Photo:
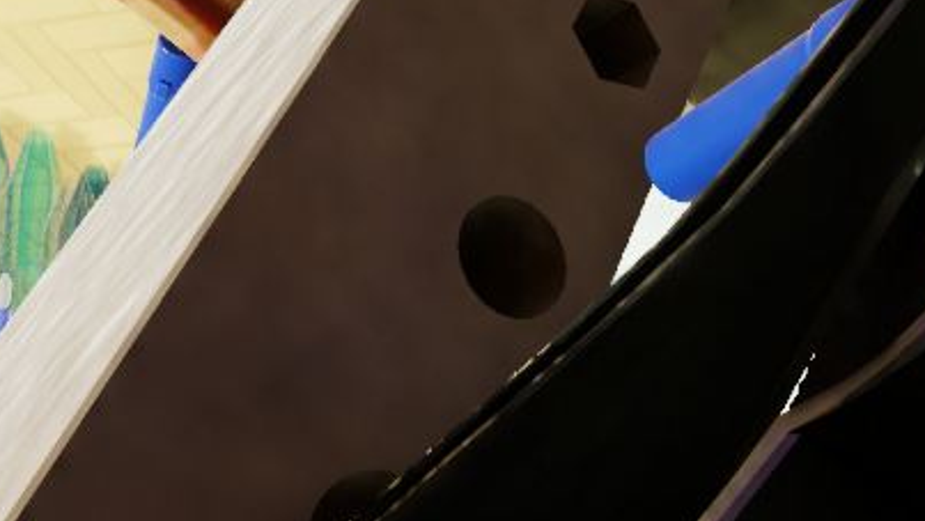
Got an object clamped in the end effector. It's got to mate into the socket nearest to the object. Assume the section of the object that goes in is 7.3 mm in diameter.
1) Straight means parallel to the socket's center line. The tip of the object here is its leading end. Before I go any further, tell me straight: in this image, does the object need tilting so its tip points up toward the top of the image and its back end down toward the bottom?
Yes
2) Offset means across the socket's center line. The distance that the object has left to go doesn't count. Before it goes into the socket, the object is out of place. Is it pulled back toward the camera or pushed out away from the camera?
Pushed out
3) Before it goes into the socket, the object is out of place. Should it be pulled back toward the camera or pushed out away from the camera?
Pulled back
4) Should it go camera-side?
Yes.
